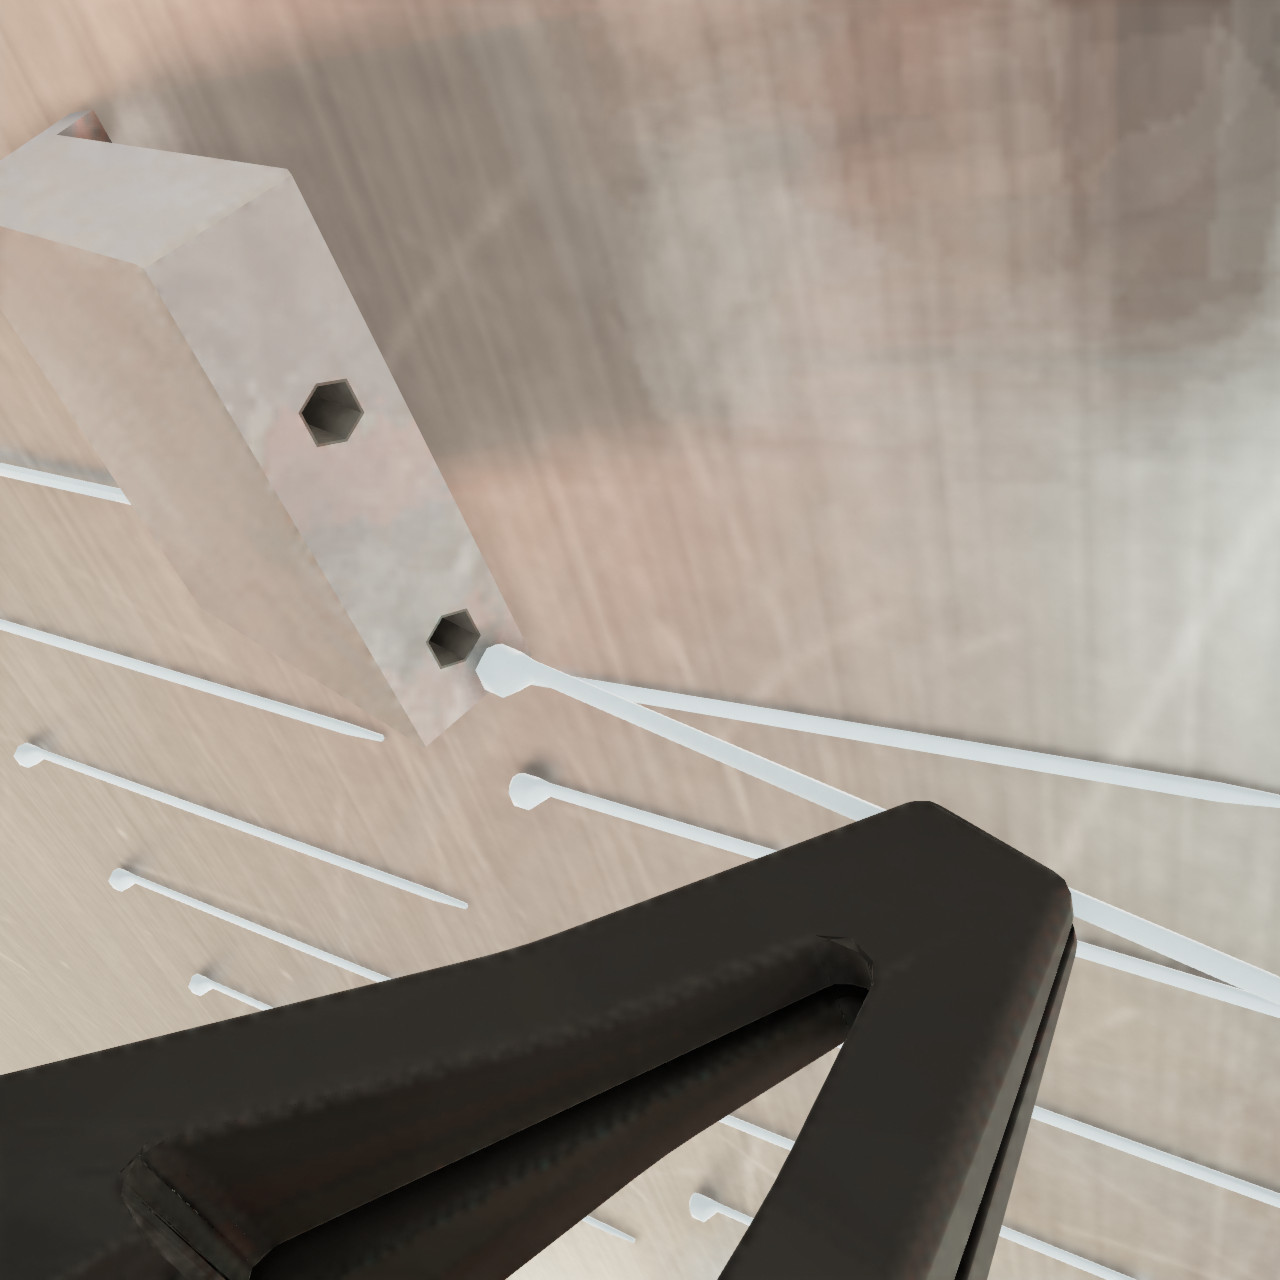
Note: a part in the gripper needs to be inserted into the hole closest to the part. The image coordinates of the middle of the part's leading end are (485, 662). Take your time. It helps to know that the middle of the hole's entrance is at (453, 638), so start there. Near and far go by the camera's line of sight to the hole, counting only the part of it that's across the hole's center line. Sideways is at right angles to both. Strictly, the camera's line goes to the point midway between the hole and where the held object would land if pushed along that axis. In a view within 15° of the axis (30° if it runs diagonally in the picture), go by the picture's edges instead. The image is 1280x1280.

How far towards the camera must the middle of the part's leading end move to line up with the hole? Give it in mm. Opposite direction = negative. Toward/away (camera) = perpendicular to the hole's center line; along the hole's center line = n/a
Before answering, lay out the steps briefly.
Leading end at (485, 662), hole at (453, 638)
Gap along the axis ≈ 0.6 mm
Pushed straight in, it lands at (481, 661)
Its miss has a component of 35.2 px farther from the camera
Scale that way ≈ 8.03 px/mm
Offset = 35.2 / 8.03 = 4.4 mm
Final answer: +4.4

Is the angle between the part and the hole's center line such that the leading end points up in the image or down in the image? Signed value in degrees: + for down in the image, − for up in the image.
+3

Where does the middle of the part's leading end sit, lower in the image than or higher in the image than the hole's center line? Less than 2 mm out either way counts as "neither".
neither

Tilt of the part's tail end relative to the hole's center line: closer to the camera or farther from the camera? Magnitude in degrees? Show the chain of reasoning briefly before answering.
If it were straight, the part would be seen about 41° from end-on
It's seen about 48° from end-on
Its tail end leans 48 - 41 = 7° farther from the camera, so its leading end points closer to the camera
Final answer: Farther, 7 degrees

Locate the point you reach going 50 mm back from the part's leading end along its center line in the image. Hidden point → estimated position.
(929, 856)

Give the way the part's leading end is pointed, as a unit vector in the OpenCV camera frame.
[-0.74, -0.29, 0.60]

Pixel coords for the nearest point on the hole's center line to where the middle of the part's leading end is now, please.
(457, 640)

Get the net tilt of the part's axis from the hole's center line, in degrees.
8 degrees
